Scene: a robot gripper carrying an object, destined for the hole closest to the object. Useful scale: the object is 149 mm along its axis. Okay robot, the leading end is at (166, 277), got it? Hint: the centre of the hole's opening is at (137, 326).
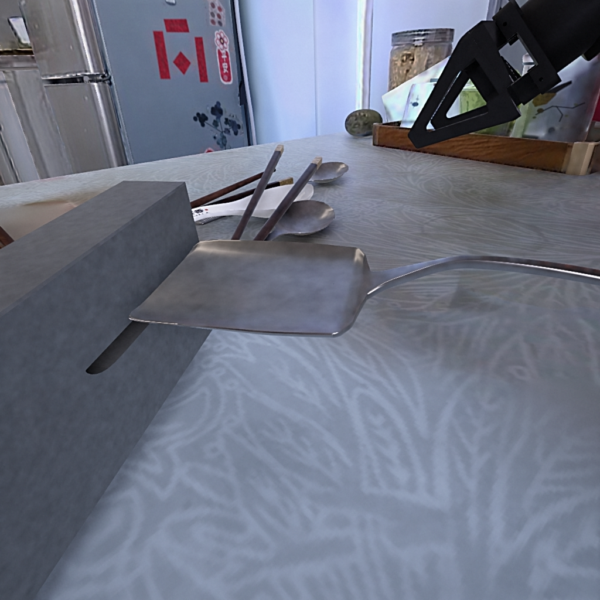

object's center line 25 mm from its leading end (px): (259, 282)
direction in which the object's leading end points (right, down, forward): [-0.97, -0.06, 0.23]
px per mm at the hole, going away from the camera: 2.2
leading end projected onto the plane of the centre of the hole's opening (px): (123, 273)
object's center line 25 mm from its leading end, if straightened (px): (258, 284)
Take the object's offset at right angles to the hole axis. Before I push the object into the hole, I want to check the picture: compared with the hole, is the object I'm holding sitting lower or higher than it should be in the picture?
higher
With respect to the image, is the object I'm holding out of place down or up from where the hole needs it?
up
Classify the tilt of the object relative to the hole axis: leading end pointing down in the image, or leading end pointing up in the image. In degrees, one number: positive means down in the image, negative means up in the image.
1
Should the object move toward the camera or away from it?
away
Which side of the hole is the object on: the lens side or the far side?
the lens side
